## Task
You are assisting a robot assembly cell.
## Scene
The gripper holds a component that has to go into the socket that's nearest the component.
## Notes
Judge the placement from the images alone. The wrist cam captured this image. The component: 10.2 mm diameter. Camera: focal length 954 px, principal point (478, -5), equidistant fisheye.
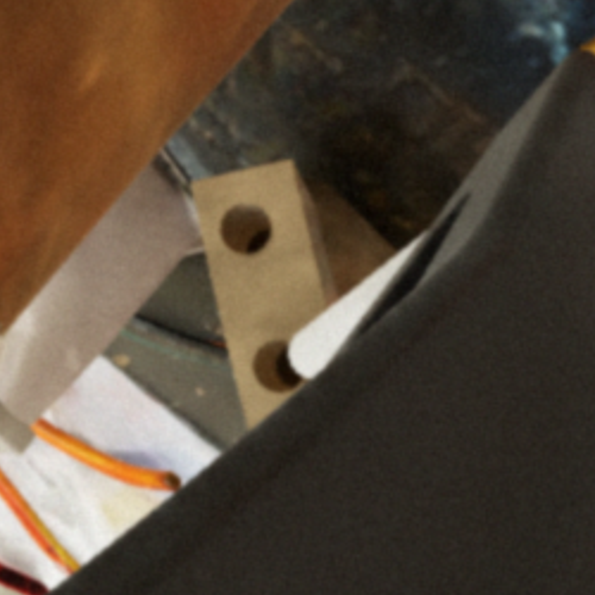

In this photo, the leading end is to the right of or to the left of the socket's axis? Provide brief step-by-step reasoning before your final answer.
Leading end at (313, 354), socket at (279, 366)
Gap along the axis ≈ 10.4 mm
Pushed straight in, it lands at (317, 354)
Its miss has a component of 38.2 px right
Scale that way ≈ 4.84 px/mm
Offset = 38.2 / 4.84 = 7.9 mm
So: Right
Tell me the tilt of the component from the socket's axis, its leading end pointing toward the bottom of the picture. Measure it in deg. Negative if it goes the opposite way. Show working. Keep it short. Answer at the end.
Leading end at (313, 354)
30 mm back along its center line: (351, 330)
If it were straight, that would be at (298, 352)
The difference has a component of 24.0 px toward the top of the picture
At about 5.95 px/mm, that's 24.0 / 5.95 = 4.0 mm
Its rear end leans asin(4.0 / 30) = 8° that way, so its leading end points toward the bottom of the picture
So: 8
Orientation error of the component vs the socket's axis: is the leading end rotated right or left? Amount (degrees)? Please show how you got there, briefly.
Leading end at (313, 354)
30 mm back along its center line: (351, 330)
If it were straight, that would be at (298, 352)
The difference has a component of 51.9 px right
At about 6.05 px/mm, that's 51.9 / 6.05 = 8.6 mm
Its rear end leans asin(8.6 / 30) = 17° that way, so its leading end points left
So: 17 degrees left
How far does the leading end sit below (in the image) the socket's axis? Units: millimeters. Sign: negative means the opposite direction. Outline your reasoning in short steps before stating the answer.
Leading end at (313, 354), socket at (279, 366)
Gap along the axis ≈ 10.4 mm
Pushed straight in, it lands at (317, 354)
Its miss has a component of 13.6 px toward the top of the picture
Scale that way ≈ 4.77 px/mm
Offset = 13.6 / 4.77 = 2.9 mm
So: -2.9
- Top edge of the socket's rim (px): (280, 340)
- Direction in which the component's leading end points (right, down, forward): [-0.37, 0.47, 0.80]
